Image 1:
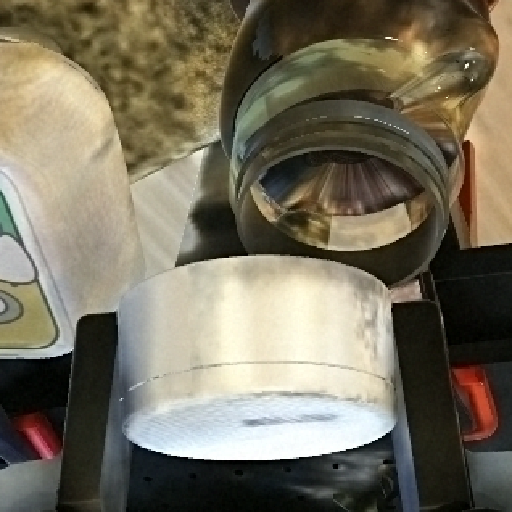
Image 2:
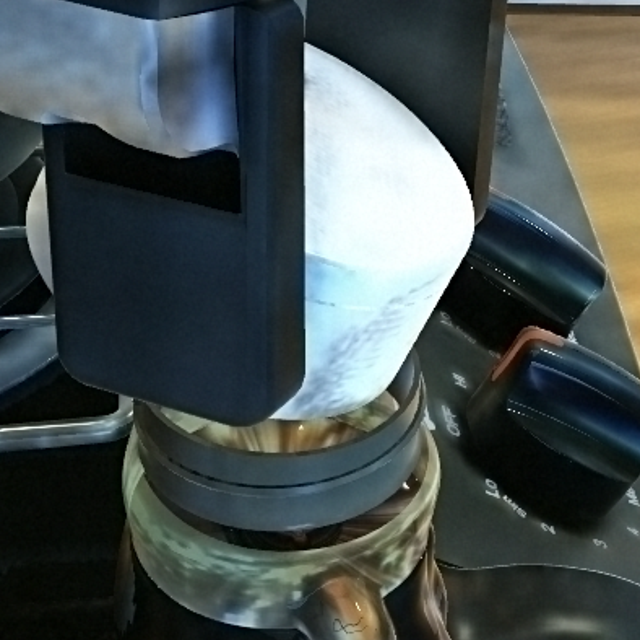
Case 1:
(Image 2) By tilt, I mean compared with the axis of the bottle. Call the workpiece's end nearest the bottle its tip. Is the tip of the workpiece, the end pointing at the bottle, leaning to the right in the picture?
No
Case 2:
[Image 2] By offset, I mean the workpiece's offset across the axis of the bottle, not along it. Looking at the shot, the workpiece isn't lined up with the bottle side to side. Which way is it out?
Left
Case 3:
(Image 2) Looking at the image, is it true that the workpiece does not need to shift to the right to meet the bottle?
No
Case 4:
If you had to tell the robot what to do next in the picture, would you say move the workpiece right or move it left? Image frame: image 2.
I'd say move it right.
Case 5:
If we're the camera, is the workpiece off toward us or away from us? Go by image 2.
toward us
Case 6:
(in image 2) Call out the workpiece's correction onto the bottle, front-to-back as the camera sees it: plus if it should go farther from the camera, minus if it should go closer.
+9.6 mm
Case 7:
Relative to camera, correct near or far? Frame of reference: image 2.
Far
